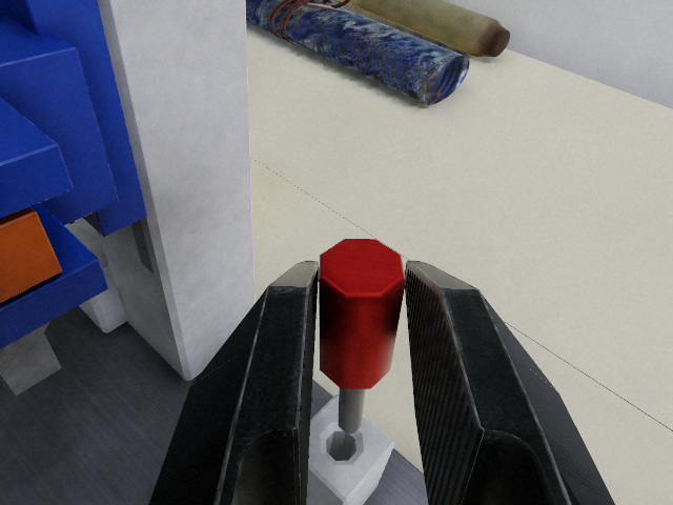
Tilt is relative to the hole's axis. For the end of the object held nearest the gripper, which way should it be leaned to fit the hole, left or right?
right
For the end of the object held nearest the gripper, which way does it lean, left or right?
left
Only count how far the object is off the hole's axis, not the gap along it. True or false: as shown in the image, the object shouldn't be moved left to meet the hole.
False
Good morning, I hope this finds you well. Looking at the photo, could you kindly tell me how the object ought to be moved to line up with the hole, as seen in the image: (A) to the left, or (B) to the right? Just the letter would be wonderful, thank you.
A
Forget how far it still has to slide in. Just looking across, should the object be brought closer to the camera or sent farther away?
farther away
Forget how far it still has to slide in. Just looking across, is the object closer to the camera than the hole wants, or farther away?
closer
